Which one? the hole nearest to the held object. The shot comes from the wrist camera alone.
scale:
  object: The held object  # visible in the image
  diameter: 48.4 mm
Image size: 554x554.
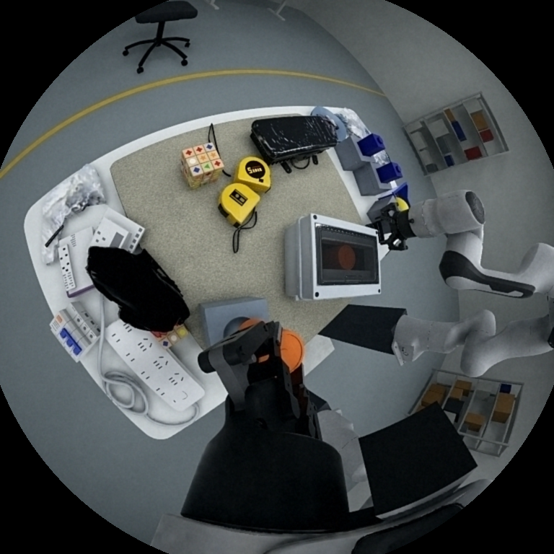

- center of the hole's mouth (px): x=241, y=335
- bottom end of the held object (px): x=254, y=336
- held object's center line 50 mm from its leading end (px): x=270, y=346
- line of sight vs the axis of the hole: 22 degrees
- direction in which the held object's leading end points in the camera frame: [-0.44, 0.04, 0.90]
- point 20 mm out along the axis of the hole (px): x=246, y=338
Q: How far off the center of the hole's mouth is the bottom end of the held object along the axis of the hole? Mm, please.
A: Can't tell exactly from this far: probably 5 to 35 mm. A closer look would help.
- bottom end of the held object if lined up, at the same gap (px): x=247, y=339
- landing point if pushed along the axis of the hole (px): x=247, y=332
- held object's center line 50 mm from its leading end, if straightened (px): x=271, y=346
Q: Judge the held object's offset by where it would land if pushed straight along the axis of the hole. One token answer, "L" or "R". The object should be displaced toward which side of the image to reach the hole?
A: L
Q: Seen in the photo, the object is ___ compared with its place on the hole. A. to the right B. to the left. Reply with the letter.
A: A
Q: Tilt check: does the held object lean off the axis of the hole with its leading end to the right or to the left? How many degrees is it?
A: right, 1 degree
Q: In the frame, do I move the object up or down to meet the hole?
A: down
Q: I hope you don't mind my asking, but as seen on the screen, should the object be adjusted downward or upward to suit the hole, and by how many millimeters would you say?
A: Downward, 3.4 mm
